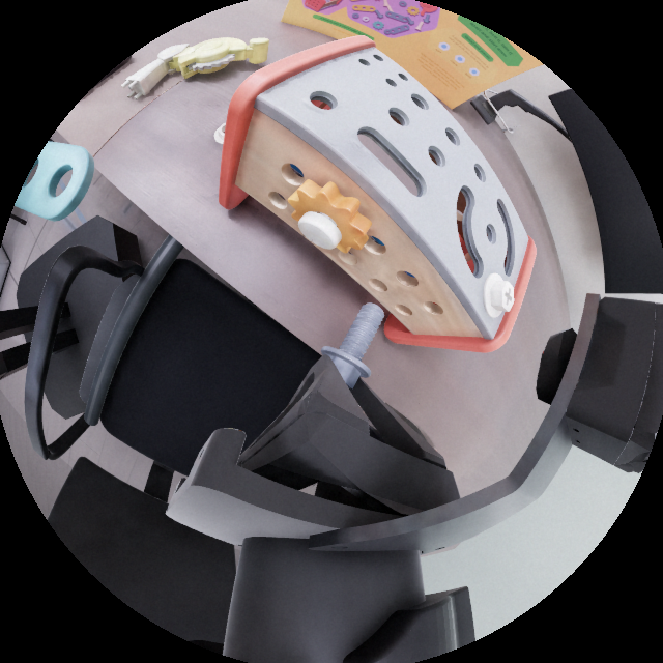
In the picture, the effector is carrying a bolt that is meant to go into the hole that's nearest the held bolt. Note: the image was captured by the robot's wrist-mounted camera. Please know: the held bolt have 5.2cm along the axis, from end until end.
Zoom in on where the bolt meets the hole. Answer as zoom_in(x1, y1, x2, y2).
zoom_in(290, 180, 490, 380)
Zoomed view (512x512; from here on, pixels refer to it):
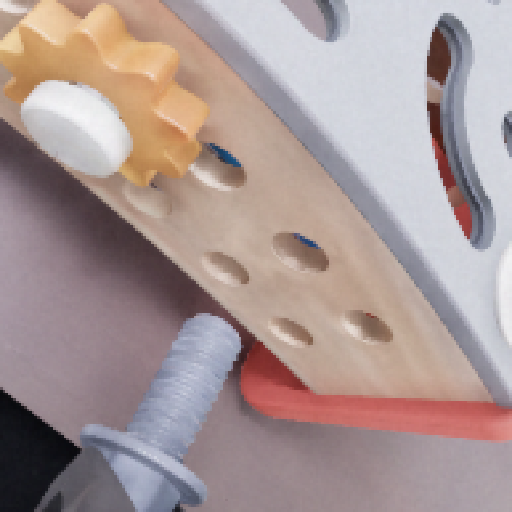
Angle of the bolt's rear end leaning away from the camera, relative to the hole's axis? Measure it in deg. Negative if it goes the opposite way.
-4
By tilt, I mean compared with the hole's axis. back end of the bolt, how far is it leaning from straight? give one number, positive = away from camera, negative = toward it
-4°
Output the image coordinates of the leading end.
[217, 330]
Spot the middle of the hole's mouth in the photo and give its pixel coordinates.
[299, 253]
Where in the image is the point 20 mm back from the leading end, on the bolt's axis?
[183, 396]
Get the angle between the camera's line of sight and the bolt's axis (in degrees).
63°
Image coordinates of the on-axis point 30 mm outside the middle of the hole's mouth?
[256, 340]
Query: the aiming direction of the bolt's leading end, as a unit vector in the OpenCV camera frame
[0.48, -0.82, 0.30]
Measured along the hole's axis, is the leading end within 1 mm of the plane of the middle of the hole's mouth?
No
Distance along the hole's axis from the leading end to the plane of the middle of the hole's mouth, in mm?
33.8 mm
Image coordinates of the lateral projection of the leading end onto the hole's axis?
[250, 352]
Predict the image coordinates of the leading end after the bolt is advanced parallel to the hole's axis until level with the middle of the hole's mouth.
[270, 232]
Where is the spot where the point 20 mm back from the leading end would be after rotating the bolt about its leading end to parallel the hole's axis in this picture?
[181, 397]
